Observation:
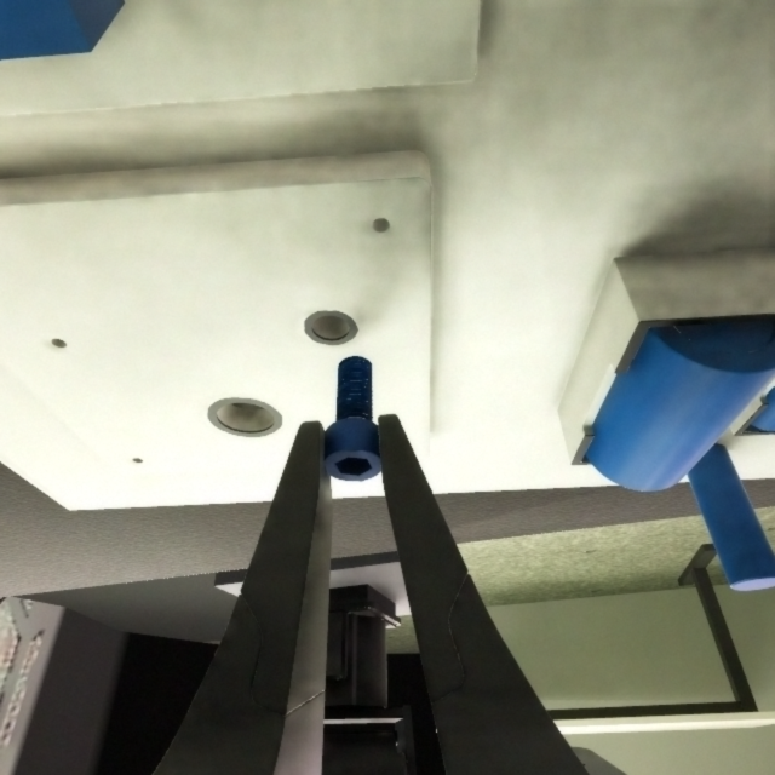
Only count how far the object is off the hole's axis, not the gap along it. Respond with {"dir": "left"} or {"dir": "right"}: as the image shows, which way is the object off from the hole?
{"dir": "right"}
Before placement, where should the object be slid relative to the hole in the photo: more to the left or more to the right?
It should be slid more to the left.
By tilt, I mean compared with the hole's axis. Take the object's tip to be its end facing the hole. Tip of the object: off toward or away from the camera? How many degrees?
Away, 5°
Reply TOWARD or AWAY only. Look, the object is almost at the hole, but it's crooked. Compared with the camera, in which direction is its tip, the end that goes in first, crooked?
AWAY
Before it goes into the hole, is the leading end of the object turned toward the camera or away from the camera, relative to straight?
away
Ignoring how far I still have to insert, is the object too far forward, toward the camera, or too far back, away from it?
It's too far back.
